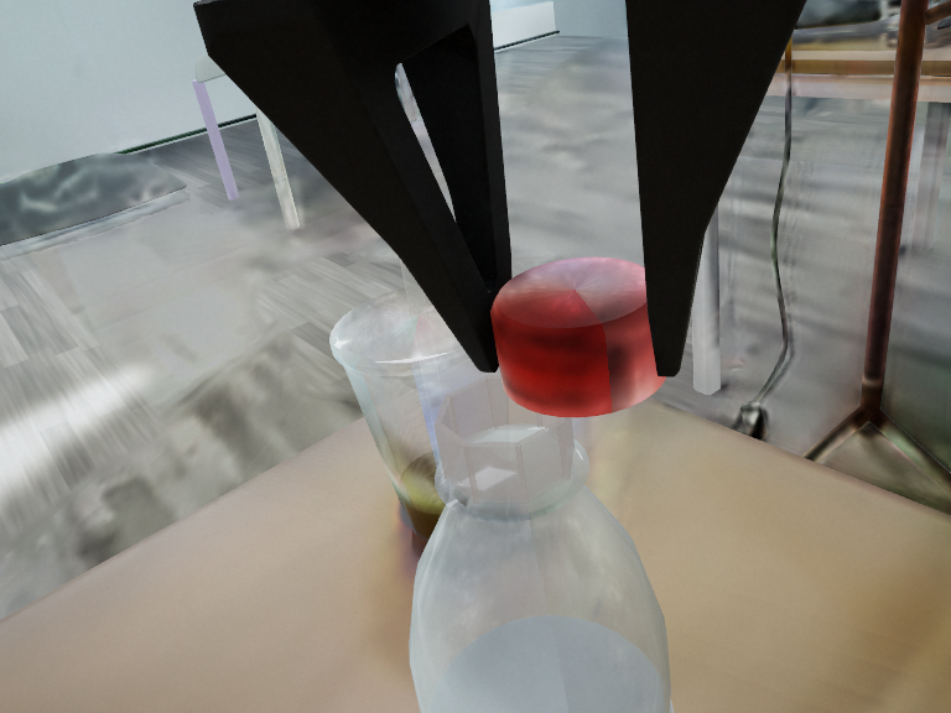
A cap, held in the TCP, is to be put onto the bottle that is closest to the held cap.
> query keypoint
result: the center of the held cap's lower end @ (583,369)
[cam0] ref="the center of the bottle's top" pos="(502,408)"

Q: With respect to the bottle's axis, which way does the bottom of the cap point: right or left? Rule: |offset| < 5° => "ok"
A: ok
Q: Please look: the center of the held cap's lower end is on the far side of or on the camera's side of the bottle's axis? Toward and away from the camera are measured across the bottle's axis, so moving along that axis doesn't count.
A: far side
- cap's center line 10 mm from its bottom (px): (578,324)
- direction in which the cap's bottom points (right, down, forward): [0.17, 0.86, 0.48]
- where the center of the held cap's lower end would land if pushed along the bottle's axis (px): (585,392)
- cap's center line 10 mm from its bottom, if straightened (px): (579,323)
